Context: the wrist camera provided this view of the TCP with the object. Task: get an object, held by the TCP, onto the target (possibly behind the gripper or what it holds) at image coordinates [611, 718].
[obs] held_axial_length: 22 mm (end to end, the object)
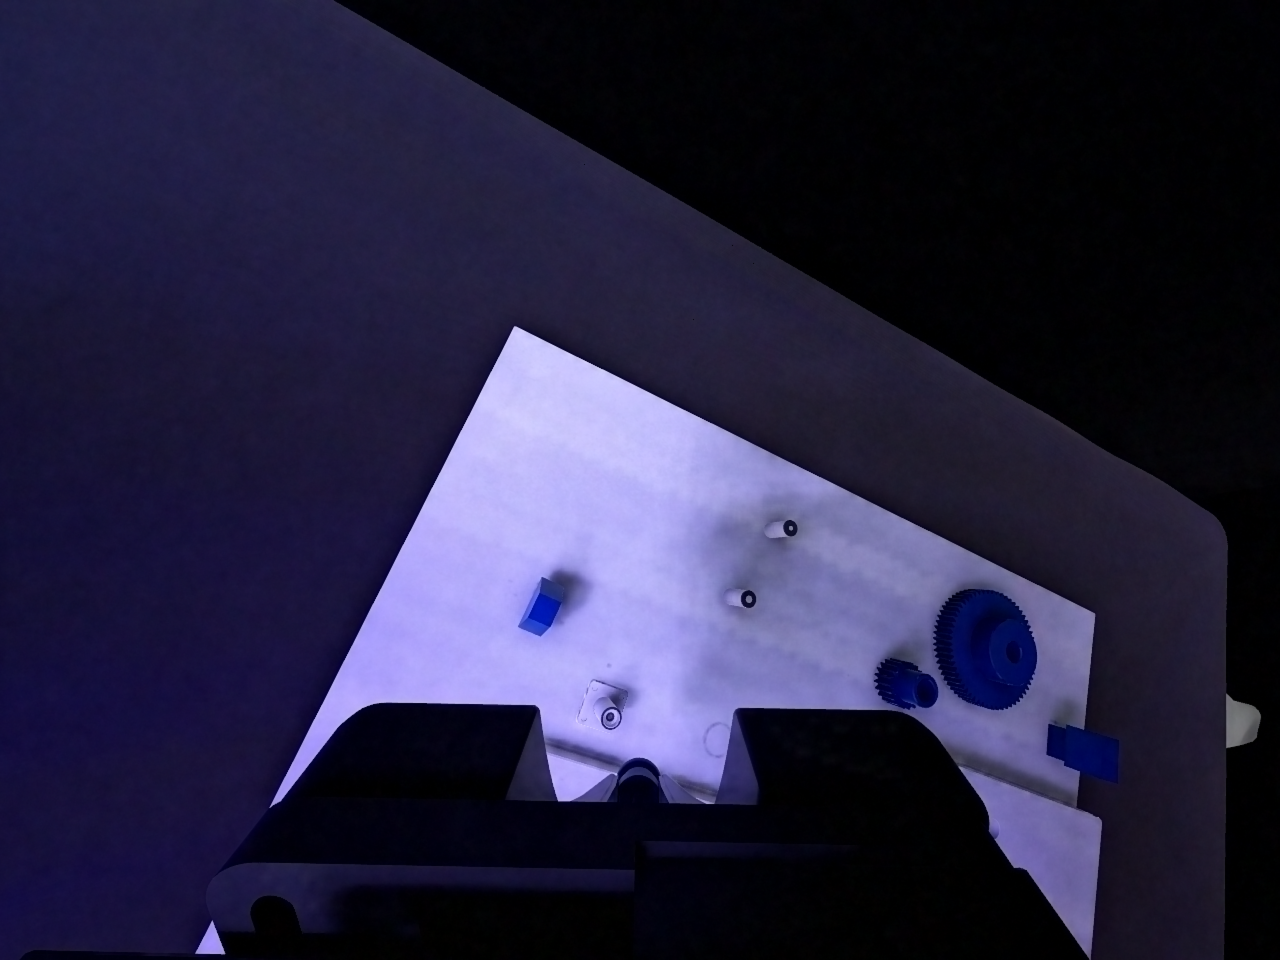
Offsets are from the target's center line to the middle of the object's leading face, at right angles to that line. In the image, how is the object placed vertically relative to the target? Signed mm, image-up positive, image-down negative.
-8.1 mm
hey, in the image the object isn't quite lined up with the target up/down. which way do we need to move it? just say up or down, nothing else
up
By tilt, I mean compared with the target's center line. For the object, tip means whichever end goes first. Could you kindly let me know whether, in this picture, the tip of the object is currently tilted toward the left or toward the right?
The tip is tilted toward the right.
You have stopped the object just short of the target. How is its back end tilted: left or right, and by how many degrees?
Left, 17°
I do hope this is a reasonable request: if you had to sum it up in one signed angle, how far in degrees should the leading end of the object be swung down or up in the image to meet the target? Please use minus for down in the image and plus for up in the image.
+4°
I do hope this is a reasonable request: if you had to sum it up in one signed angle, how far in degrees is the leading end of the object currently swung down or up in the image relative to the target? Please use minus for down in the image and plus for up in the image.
-4°
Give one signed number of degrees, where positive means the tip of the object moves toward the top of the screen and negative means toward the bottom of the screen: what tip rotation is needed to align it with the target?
4
